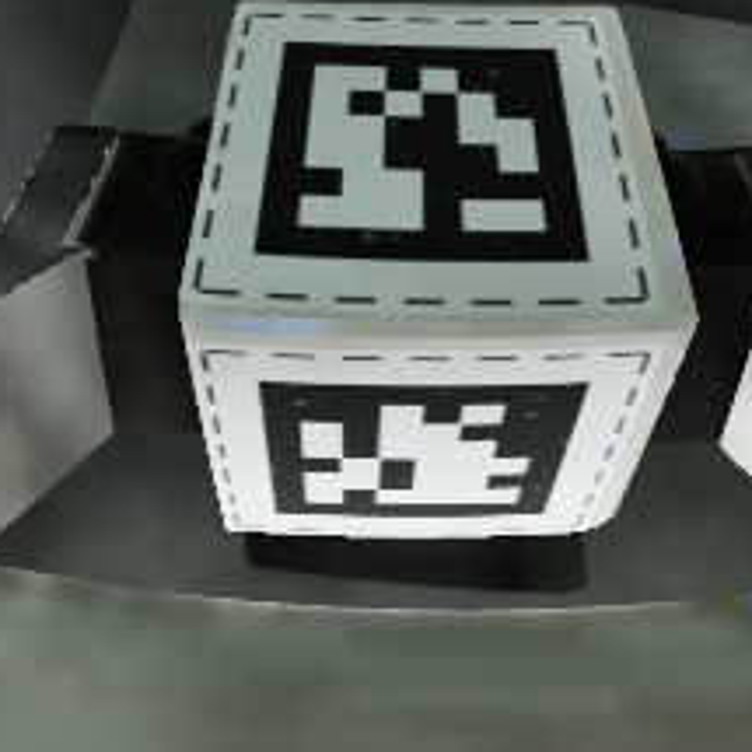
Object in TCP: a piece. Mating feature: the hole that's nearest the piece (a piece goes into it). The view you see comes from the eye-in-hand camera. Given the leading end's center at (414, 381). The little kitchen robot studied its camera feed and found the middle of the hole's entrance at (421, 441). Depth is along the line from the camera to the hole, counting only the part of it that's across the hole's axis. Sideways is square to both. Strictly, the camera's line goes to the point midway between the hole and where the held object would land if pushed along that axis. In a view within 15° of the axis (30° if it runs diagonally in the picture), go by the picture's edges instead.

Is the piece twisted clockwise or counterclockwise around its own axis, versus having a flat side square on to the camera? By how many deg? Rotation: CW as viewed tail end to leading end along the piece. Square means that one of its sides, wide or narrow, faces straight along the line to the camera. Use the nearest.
5.2 degrees counterclockwise
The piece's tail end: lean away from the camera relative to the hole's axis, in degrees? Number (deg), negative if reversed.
-6.0
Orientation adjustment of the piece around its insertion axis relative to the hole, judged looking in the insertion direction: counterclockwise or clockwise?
clockwise
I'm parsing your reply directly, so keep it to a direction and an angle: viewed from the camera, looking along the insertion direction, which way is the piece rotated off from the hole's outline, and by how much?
counterclockwise 1.6°
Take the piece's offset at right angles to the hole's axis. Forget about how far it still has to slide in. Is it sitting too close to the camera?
Yes
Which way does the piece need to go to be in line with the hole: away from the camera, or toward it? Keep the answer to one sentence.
It needs to go away from the camera.
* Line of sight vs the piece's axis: 31.6 degrees
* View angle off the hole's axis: 33.3 degrees
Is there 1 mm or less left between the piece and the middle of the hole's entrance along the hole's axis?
No
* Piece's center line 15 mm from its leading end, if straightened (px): (460, 273)
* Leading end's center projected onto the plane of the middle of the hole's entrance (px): (378, 464)
